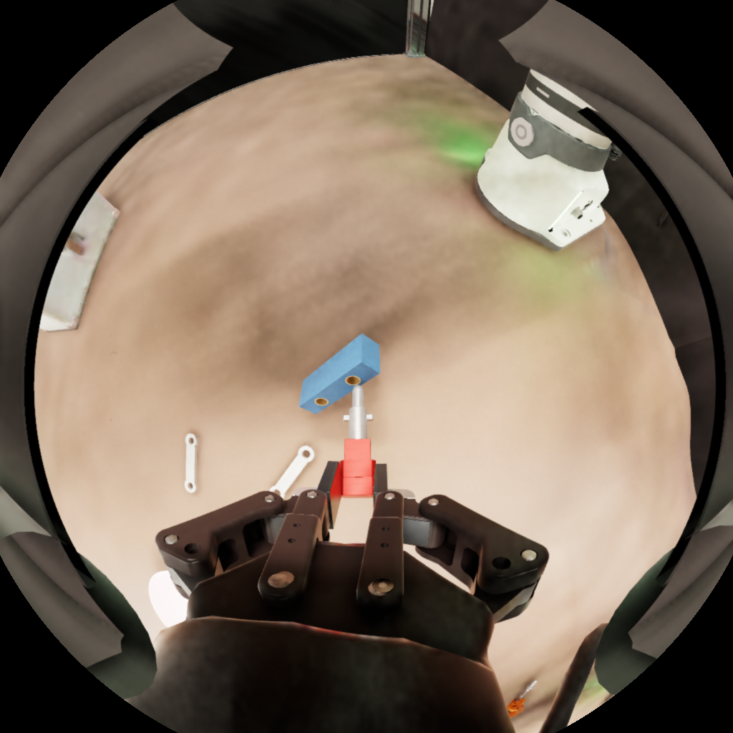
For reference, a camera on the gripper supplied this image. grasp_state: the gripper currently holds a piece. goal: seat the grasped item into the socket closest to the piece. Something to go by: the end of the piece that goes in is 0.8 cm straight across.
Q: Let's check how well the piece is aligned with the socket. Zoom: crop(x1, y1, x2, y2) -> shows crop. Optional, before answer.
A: crop(320, 340, 420, 440)
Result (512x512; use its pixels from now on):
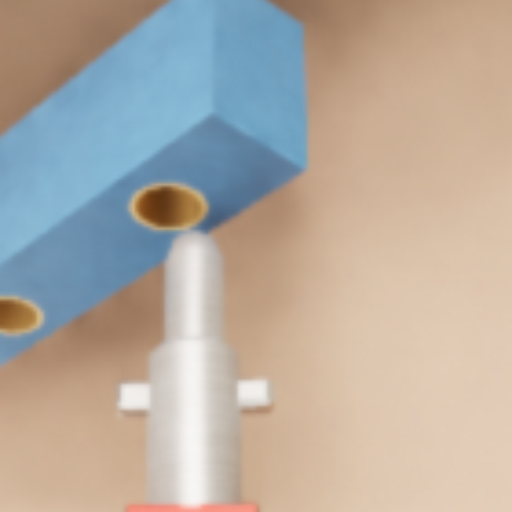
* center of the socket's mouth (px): (168,207)
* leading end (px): (194,240)
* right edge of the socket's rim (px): (202,208)
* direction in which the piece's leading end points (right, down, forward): [-0.01, -0.82, 0.57]
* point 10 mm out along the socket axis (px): (166,266)
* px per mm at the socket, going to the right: 7.1
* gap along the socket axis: 5.3 mm
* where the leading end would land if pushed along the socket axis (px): (195,210)
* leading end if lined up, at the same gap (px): (167,237)
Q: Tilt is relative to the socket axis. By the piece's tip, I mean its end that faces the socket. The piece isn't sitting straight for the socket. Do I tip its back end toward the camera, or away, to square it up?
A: Toward
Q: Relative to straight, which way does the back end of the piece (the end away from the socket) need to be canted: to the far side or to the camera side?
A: Camera side
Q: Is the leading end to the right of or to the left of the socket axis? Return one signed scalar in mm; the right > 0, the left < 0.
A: 3.8
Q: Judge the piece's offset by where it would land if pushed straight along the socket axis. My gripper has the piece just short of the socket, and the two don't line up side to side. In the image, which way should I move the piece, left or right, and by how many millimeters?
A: Left, 3.8 mm
